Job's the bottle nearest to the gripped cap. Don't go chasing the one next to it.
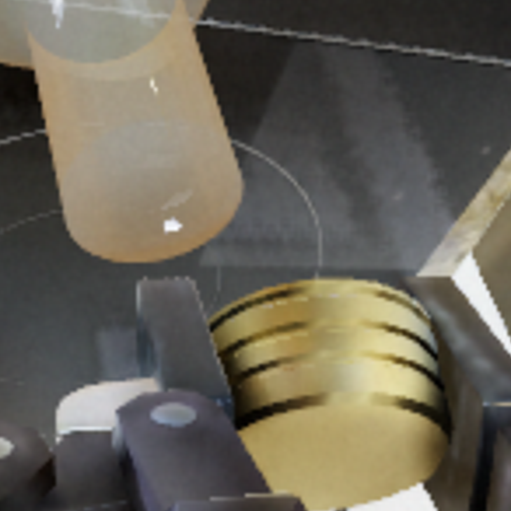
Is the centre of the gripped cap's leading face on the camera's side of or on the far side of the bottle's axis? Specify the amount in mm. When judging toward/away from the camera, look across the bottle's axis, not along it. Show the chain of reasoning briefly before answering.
Leading end at (309, 346), bottle at (154, 203)
Gap along the axis ≈ 23.4 mm
Pushed straight on, it lands at (264, 213)
Its miss has a component of 41.1 px away from the camera
Scale that way ≈ 4.63 px/mm
Offset = 41.1 / 4.63 = 8.9 mm
Final answer: 8.9 mm to the far side
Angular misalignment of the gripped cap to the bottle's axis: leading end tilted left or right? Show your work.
Leading end at (309, 346)
10 mm back along its center line: (319, 414)
If it were straight, that would be at (330, 410)
The difference has a component of 11.9 px left
At about 8.12 px/mm, that's 11.9 / 8.12 = 1.5 mm
Its back end leans asin(1.5 / 10) = 9° that way, so its leading end points right
Final answer: right
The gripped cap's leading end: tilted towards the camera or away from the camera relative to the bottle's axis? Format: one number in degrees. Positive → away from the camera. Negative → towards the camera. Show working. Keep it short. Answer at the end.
If it were straight, the gripped cap would be seen about 58° from end-on
It's seen about 59° from end-on
Its back end leans 59 - 58 = 1° away from the camera, so its leading end points towards the camera
Final answer: -1
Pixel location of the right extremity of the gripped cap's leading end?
(431, 326)
